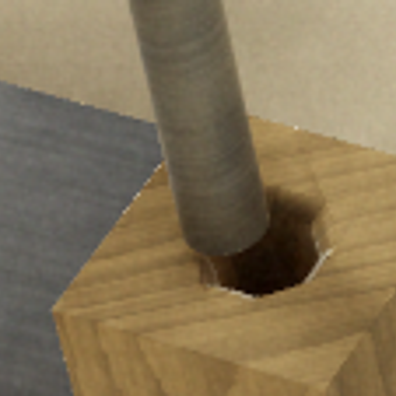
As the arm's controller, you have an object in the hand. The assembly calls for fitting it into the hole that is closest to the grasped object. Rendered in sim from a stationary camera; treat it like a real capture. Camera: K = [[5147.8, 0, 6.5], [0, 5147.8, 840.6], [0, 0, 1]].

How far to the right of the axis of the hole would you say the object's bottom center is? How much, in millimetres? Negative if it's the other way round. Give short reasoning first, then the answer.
Bottom at (226, 229), hole at (263, 242)
Gap along the axis ≈ 1.3 mm
Pushed straight in, it lands at (228, 238)
Its miss has a component of 33.3 px left
Scale that way ≈ 10.58 px/mm
Offset = 33.3 / 10.58 = 3.1 mm
Final answer: -3.1
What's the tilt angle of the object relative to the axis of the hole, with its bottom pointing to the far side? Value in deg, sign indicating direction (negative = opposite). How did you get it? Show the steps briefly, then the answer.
Bottom at (226, 229)
20 mm back along its center line: (190, 69)
If it were straight, that would be at (192, 73)
The difference has a component of 4.5 px to the far side
At about 7.32 px/mm, that's 4.5 / 7.32 = 0.6 mm
Its top leans asin(0.6 / 20) = 2° that way, so its bottom points to the near side
Final answer: -2
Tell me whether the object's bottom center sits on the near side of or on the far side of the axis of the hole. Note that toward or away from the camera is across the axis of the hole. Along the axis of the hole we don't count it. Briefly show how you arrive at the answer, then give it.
Bottom at (226, 229), hole at (263, 242)
Gap along the axis ≈ 1.3 mm
Pushed straight in, it lands at (228, 238)
Its miss has a component of 10.9 px to the far side
Scale that way ≈ 7.32 px/mm
Offset = 10.9 / 7.32 = 1.5 mm
Final answer: Far side
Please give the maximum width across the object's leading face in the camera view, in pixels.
90
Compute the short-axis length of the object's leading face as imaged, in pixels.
60
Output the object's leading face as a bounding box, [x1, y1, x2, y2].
[182, 198, 270, 260]
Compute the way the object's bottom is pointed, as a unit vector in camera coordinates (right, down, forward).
[0.19, 0.64, 0.74]
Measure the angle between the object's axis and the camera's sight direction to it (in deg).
48
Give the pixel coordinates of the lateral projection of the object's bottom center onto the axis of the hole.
(261, 232)
